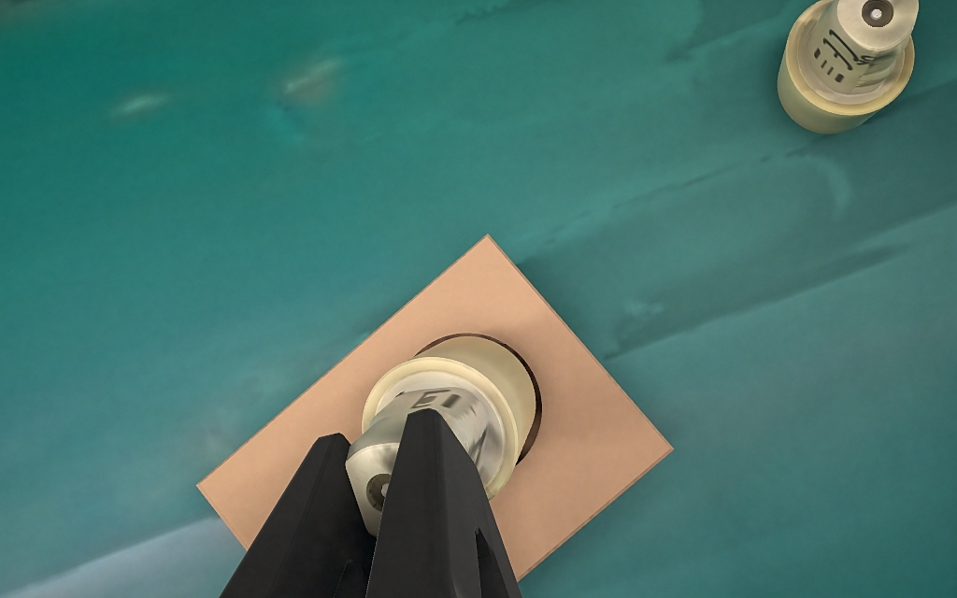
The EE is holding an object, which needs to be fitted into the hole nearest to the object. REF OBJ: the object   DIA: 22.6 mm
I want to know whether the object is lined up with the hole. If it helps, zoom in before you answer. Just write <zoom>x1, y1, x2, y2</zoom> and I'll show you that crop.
<zoom>370, 258, 710, 598</zoom>
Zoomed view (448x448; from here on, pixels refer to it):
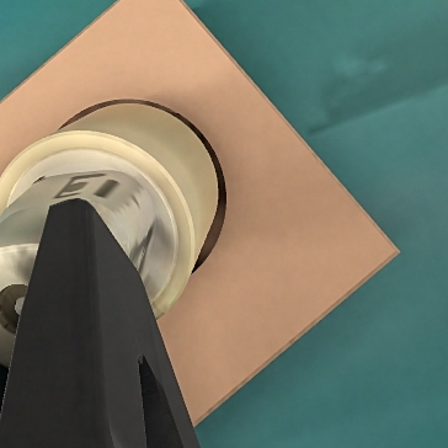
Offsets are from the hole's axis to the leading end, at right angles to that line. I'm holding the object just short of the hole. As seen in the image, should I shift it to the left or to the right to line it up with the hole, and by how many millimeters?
To the left, 1.6 mm
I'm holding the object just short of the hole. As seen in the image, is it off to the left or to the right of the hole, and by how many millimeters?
To the right, 1.6 mm
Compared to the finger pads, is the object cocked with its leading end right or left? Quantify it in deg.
3° right
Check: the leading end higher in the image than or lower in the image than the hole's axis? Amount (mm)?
1.4 mm higher
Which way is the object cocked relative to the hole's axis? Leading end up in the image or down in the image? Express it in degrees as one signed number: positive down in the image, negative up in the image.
-16
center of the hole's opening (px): x=128, y=196
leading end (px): x=135, y=185
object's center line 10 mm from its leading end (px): x=113, y=209
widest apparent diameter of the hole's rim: 198 px
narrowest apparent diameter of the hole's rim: 192 px
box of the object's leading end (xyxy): [55, 102, 218, 266]
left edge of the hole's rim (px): x=31, y=196
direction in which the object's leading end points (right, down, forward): [0.24, -0.18, 0.95]
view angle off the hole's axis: 8°
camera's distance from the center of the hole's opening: 17.3 cm
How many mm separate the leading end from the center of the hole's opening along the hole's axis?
Unclear from nearly end-on: about 0 to 18 mm. A look from the side would settle it.
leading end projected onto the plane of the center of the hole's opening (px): x=141, y=185
